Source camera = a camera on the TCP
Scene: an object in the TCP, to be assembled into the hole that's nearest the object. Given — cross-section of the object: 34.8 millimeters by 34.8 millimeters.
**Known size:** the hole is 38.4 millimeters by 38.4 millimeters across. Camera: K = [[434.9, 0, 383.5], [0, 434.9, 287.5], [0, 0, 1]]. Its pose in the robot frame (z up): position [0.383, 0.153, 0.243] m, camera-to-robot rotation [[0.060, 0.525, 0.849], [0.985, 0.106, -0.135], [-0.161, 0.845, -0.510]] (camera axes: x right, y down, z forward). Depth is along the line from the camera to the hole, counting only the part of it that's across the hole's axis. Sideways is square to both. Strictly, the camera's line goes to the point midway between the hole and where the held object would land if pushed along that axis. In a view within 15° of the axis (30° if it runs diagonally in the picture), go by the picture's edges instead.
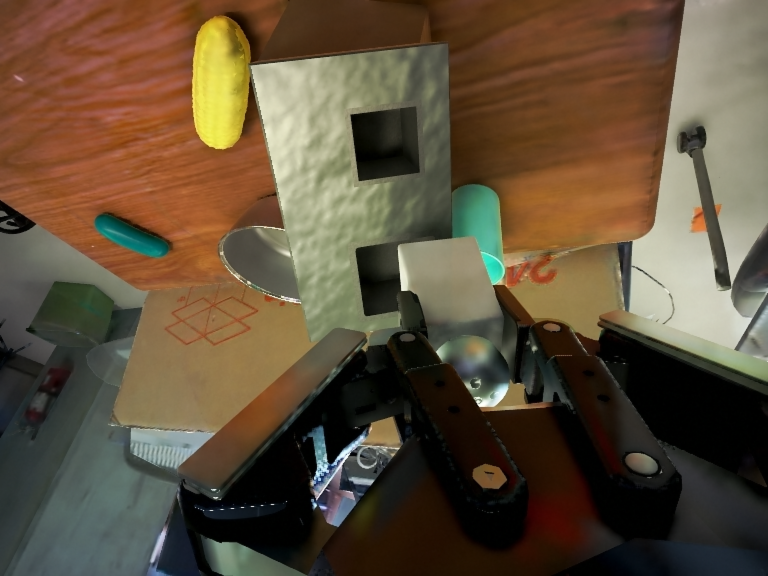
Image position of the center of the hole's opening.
(398, 277)
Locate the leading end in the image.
(437, 272)
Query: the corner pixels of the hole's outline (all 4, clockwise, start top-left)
(354, 248), (434, 235), (437, 303), (364, 316)
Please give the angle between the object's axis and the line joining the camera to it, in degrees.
32 degrees
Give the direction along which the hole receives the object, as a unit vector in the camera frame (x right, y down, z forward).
[-0.17, -0.47, 0.86]
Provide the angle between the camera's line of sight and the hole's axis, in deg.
30 degrees
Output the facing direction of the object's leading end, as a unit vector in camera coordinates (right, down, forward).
[-0.05, -0.53, 0.84]
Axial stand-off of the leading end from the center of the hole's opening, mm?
12.8 mm
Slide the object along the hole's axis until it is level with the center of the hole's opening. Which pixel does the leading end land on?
(430, 261)
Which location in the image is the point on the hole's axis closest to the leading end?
(404, 290)
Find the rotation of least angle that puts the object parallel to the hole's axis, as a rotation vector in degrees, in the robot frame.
[-6, -4, -2]
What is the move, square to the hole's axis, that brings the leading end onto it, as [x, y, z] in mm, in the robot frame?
[4.3, -14.5, 8.5]
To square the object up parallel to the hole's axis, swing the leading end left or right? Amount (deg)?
Left, 8 degrees
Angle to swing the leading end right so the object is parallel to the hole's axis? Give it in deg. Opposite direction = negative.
-8
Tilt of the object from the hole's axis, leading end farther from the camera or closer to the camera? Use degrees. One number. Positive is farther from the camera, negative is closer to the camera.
0
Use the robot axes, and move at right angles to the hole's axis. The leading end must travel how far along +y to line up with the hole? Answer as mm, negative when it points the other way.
-14.5
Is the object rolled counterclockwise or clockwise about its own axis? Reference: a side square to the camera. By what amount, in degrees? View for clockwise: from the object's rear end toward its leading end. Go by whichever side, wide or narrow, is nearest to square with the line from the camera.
Clockwise, 13 degrees
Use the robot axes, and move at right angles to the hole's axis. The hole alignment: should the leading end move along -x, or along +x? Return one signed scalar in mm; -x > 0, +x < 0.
-4.3
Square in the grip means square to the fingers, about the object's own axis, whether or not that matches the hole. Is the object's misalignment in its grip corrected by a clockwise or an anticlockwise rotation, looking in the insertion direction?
Clockwise
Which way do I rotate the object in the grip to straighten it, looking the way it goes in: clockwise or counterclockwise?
clockwise
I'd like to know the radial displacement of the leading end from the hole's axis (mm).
17.4 mm
